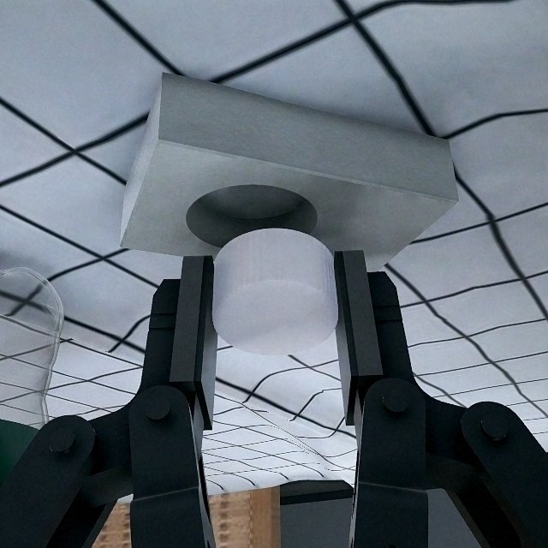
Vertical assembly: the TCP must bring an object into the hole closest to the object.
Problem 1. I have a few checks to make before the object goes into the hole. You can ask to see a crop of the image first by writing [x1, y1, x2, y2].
[130, 120, 410, 400]
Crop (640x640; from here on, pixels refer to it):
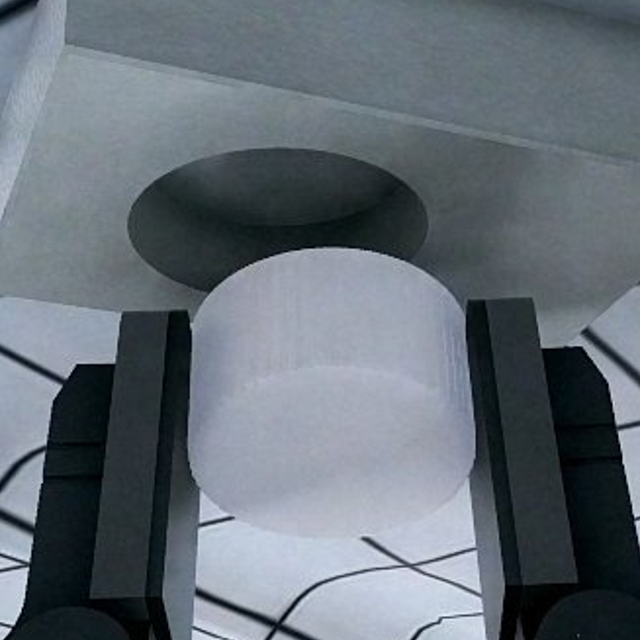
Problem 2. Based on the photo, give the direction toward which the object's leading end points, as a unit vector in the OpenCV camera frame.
[-0.02, -0.76, 0.65]
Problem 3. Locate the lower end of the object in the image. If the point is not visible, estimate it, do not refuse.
(329, 343)
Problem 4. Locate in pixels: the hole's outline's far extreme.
(281, 301)
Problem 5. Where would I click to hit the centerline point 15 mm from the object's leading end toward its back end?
(331, 450)
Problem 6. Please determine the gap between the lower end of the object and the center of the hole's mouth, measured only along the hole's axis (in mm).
7.3 mm
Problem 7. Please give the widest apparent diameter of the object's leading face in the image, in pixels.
277 px
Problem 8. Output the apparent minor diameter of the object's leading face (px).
181 px
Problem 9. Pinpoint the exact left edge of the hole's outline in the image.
(128, 233)
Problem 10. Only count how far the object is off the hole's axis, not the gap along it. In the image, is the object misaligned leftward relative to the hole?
No
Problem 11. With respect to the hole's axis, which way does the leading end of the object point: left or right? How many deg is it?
0°
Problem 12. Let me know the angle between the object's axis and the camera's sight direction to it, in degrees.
49°
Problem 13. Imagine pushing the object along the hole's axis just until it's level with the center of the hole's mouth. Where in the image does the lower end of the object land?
(327, 286)
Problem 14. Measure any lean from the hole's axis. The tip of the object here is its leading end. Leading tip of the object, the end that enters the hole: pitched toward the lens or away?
Away
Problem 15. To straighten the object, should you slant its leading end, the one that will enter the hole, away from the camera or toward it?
toward
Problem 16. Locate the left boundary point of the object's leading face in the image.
(190, 345)
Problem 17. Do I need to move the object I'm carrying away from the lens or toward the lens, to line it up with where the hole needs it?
I need to move it toward the lens.
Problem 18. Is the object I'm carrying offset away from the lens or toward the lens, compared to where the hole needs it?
It's offset away from the lens.
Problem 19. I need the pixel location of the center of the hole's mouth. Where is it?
(278, 231)
